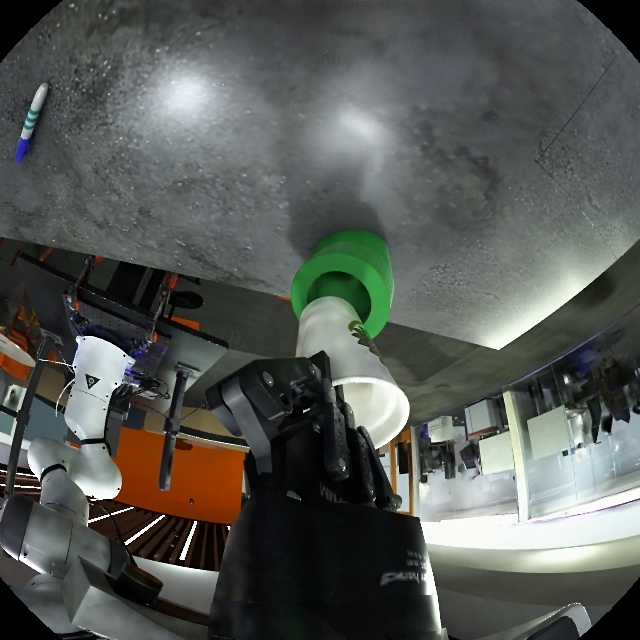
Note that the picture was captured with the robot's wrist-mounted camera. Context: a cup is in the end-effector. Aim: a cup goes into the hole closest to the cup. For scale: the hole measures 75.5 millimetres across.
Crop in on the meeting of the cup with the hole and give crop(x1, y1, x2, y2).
crop(180, 220, 370, 410)
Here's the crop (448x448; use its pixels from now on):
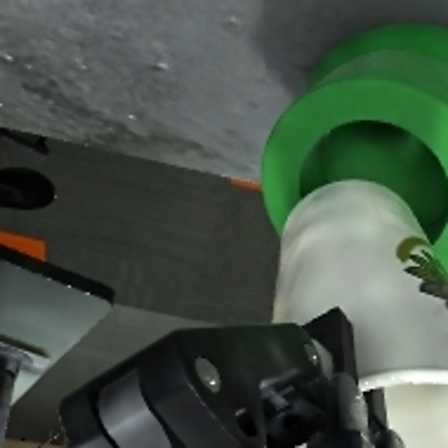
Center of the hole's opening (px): (373, 195)
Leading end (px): (349, 239)
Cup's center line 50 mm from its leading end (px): (362, 300)
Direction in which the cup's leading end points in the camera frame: [-0.08, -0.50, 0.86]
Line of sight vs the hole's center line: 28°
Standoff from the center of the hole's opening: 12 mm
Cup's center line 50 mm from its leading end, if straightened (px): (316, 294)
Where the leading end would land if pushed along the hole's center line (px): (356, 228)

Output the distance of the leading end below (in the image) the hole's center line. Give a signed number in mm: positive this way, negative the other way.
19

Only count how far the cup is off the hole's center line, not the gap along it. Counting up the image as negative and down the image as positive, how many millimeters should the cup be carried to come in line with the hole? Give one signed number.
-19 mm

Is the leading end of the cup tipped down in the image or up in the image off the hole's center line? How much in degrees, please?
Up, 2°

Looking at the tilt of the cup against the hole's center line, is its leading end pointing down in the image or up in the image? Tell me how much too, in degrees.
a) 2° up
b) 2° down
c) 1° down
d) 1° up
a

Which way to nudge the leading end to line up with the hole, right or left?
Right
